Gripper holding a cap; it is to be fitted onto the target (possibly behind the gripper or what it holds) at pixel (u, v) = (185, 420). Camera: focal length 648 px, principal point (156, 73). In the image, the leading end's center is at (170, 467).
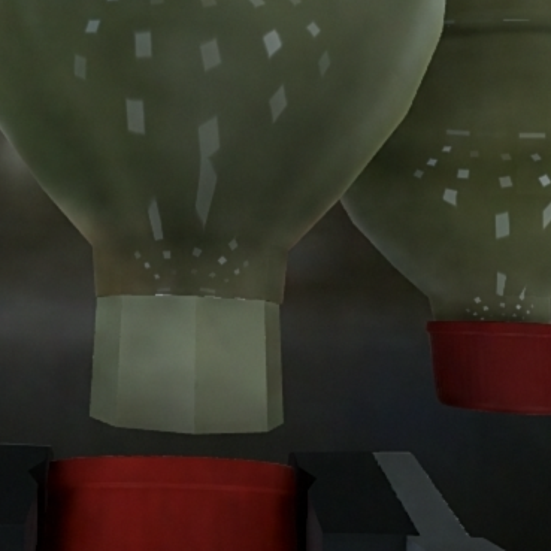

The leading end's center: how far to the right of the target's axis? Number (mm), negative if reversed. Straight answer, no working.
-1.8
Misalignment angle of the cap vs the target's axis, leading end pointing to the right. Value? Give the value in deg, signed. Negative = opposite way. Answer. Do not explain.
-1
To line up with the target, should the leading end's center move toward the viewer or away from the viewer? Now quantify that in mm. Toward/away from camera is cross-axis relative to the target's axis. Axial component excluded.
Away, 2.5 mm
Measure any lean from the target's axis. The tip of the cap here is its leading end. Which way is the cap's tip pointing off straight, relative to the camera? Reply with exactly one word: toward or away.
away
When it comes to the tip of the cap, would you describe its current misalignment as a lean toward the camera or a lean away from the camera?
Away
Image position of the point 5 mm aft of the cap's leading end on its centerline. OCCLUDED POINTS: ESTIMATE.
(170, 515)
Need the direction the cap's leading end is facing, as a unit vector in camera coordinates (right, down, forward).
[0.02, -0.82, 0.58]
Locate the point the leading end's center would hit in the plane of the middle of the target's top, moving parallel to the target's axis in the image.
(171, 421)
